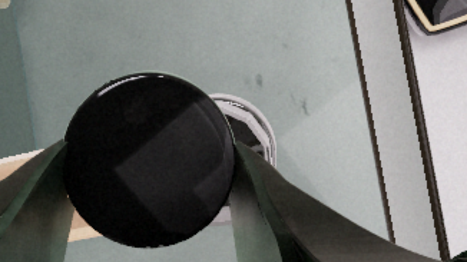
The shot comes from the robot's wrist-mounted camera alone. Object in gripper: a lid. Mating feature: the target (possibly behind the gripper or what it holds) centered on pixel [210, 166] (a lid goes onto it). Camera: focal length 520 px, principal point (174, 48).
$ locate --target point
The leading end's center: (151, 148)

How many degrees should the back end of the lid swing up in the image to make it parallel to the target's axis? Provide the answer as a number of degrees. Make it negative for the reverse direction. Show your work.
Leading end at (151, 148)
10 mm back along its center line: (149, 154)
If it were straight, that would be at (142, 155)
The difference has a component of 1.1 px up in the image
At about 3.69 px/mm, that's 1.1 / 3.69 = 0.3 mm
Its back end leans asin(0.3 / 10) = 2° that way, so its leading end points down in the image
So: -2

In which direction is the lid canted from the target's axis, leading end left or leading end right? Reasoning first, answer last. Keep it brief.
Leading end at (151, 148)
10 mm back along its center line: (149, 154)
If it were straight, that would be at (142, 155)
The difference has a component of 7.0 px right
At about 3.59 px/mm, that's 7.0 / 3.59 = 1.9 mm
Its back end leans asin(1.9 / 10) = 11° that way, so its leading end points left
So: left

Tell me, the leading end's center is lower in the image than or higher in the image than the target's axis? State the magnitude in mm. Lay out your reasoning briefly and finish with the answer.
Leading end at (151, 148), target at (210, 166)
Gap along the axis ≈ 20.6 mm
Pushed straight on, it lands at (165, 136)
Its miss has a component of 28.4 px up in the image
Scale that way ≈ 3.06 px/mm
Offset = 28.4 / 3.06 = 9.3 mm
So: higher, 9.3 mm
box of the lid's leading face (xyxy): [72, 70, 229, 227]
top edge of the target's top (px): (210, 105)
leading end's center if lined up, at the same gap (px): (202, 183)
